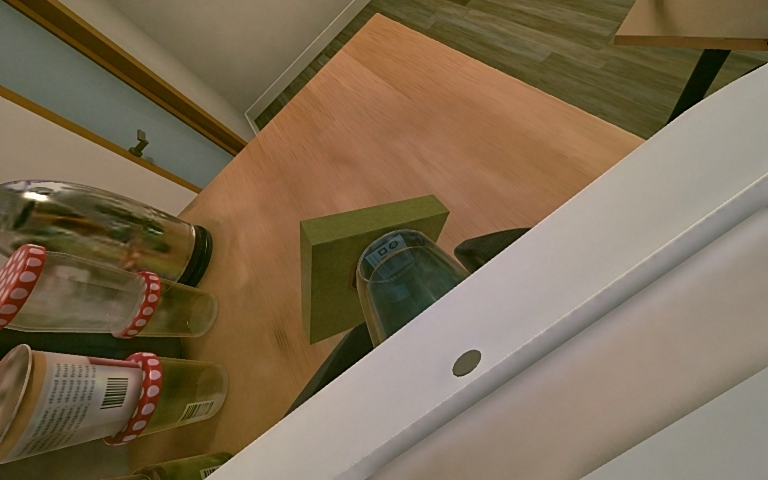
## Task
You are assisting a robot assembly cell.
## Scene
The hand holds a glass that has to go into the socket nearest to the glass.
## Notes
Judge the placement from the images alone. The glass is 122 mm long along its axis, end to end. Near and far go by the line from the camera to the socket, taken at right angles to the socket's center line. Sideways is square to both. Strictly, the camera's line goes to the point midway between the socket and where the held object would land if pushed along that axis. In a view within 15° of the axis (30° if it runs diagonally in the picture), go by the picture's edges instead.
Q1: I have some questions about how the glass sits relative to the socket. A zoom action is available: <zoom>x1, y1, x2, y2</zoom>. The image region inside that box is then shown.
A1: <zoom>300, 160, 470, 330</zoom>
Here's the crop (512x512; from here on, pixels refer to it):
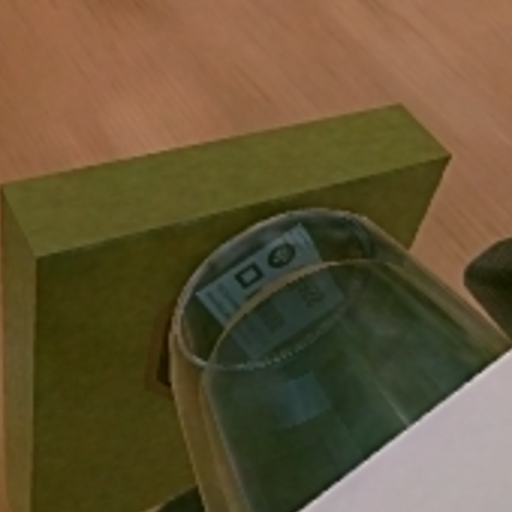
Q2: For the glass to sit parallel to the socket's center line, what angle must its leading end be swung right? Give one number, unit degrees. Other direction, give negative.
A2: -1
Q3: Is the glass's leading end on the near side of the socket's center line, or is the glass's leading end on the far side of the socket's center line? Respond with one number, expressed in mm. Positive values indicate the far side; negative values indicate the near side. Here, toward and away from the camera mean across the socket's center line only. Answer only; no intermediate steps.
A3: -16
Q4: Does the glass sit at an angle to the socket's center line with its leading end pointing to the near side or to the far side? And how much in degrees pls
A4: far side, 5°
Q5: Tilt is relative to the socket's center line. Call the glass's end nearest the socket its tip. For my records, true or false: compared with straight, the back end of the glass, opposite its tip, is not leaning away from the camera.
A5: True
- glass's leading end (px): x=271, y=292
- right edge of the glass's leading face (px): x=363, y=230
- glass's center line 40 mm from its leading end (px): x=368, y=438
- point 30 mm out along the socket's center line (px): x=339, y=416
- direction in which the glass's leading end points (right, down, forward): [-0.44, -0.64, 0.62]
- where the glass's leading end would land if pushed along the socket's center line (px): x=261, y=278
